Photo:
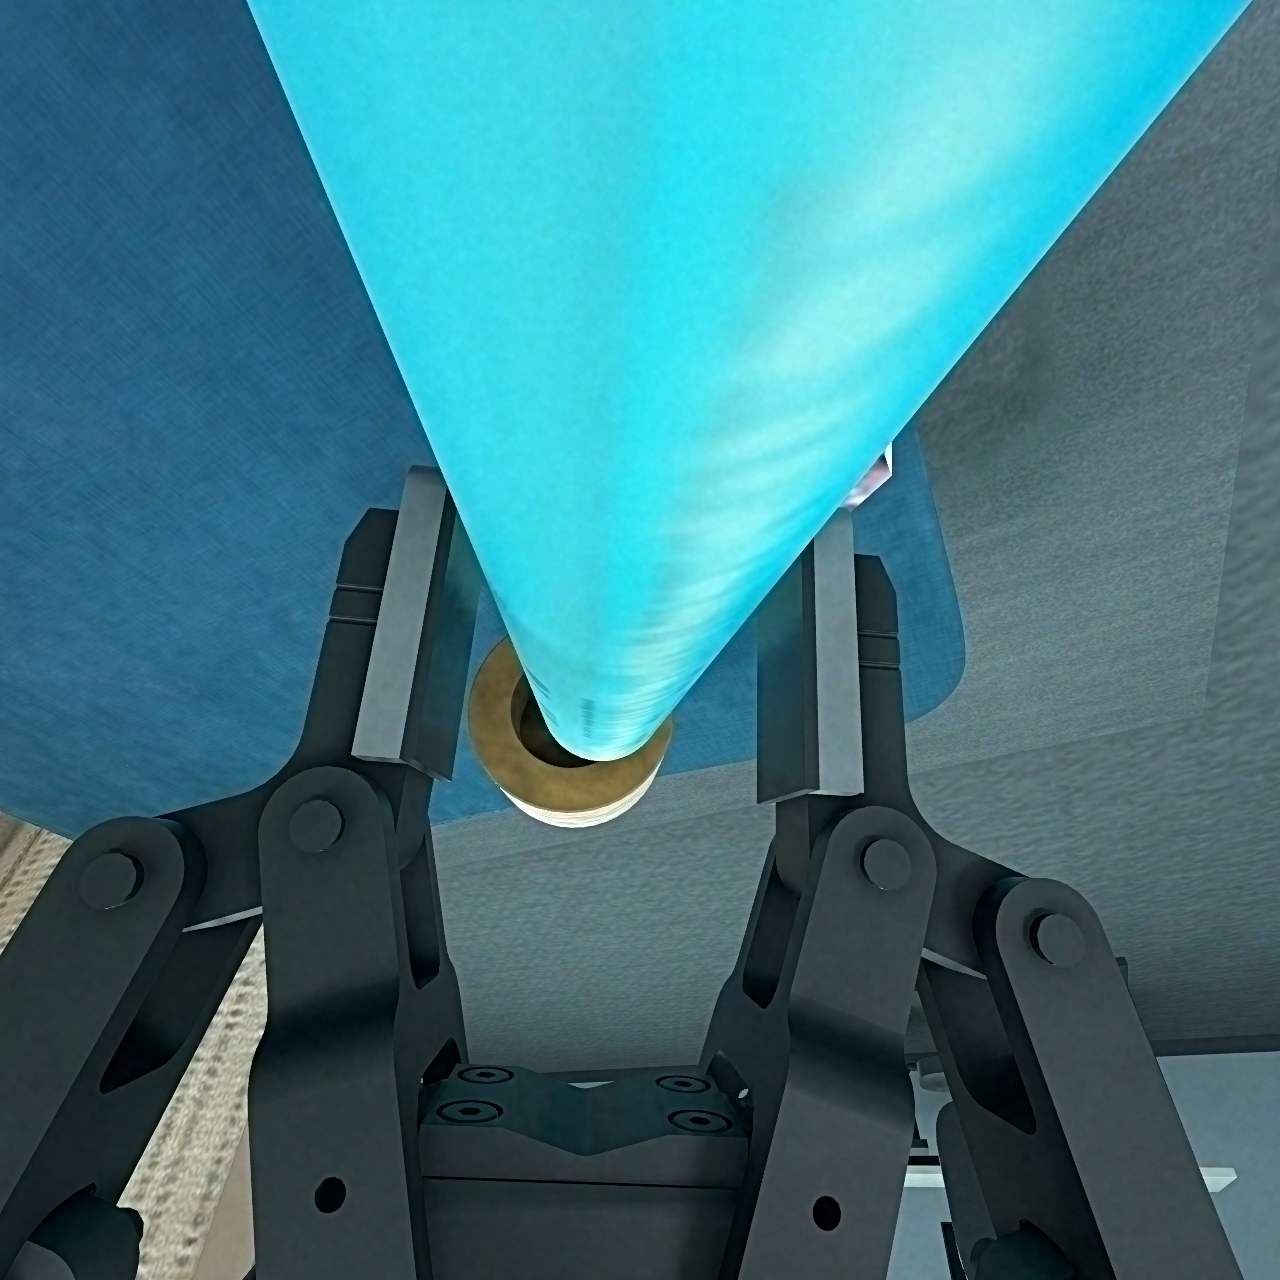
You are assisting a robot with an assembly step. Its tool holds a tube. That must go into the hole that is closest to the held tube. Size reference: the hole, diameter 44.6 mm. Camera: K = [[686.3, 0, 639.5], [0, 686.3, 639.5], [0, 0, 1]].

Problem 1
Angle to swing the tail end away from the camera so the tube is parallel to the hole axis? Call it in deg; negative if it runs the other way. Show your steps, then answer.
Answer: If it were straight, the tube would be seen about 16° from end-on
It's seen about 9° from end-on
Its tail end leans 16 - 9 = 7° closer to the camera, so its leading end points farther from the camera
Answer: 7
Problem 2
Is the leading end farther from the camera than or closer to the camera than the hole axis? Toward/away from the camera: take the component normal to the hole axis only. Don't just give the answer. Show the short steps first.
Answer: Leading end at (602, 701), hole at (571, 707)
Gap along the axis ≈ 11.3 mm
Pushed straight in, it lands at (602, 709)
Its miss has a component of 5.2 px closer to the camera
Scale that way ≈ 2.64 px/mm
Offset = 5.2 / 2.64 = 2.0 mm
Answer: closer
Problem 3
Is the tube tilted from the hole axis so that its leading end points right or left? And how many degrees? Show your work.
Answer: Leading end at (602, 701)
50 mm back along its center line: (606, 672)
If it were straight, that would be at (602, 654)
The difference has a component of 2.7 px right
At about 3.54 px/mm, that's 2.7 / 3.54 = 0.8 mm
Its tail end leans asin(0.8 / 50) = 1° that way, so its leading end points left
Answer: left, 1°
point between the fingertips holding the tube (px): (626, 550)
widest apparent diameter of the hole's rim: 122 px
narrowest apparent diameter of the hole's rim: 117 px
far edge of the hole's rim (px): (568, 650)
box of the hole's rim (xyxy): [510, 649, 632, 767]
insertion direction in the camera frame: [-0.05, 0.35, 0.93]
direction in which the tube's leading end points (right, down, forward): [-0.08, 0.25, 0.97]
